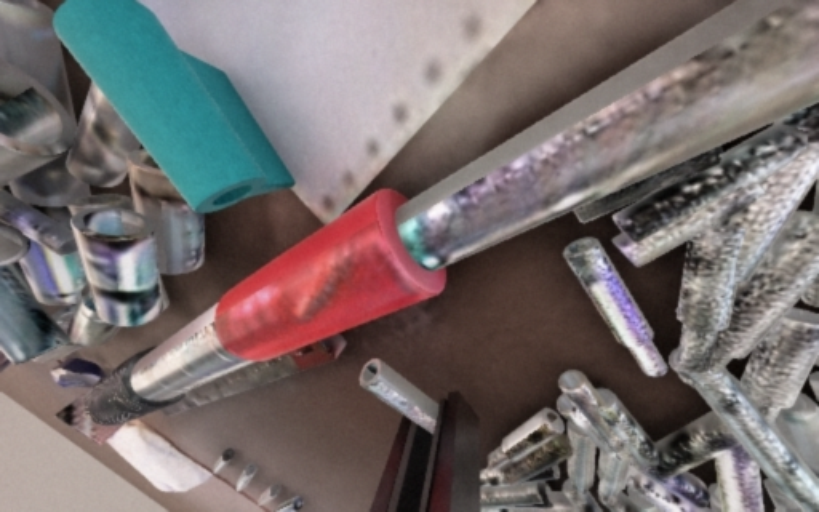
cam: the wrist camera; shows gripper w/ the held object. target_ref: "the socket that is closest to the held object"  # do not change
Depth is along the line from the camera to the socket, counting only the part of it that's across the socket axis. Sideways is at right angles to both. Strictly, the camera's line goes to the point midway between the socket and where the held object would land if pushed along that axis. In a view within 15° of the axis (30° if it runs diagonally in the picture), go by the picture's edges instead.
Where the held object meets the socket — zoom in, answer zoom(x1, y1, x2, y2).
zoom(0, 62, 450, 512)
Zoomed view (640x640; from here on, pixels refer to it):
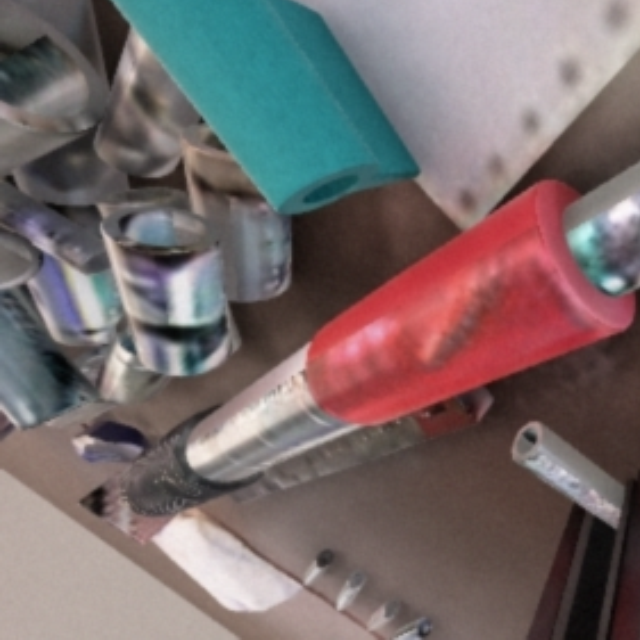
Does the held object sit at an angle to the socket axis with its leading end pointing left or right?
left
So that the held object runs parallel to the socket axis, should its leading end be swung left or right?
right
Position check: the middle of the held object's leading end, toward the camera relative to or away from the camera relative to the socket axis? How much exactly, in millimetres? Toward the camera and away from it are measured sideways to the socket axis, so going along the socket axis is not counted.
toward, 2.2 mm
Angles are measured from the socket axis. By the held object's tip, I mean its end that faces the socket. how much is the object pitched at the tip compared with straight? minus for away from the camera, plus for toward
+9.6°
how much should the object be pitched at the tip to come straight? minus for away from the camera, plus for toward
-9.6°
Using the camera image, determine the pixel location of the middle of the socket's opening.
[332, 189]
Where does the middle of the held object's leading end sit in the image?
[526, 440]
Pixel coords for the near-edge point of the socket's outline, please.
[327, 182]
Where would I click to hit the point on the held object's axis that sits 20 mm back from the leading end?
[583, 481]
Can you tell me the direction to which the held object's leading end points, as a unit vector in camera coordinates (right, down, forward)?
[-0.59, -0.67, -0.46]
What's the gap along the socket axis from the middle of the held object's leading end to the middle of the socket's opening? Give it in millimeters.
60.0 mm
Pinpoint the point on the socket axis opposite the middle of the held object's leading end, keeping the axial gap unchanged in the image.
[516, 442]
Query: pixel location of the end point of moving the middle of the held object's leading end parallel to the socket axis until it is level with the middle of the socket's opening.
[340, 181]
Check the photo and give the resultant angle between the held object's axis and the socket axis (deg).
17.0°
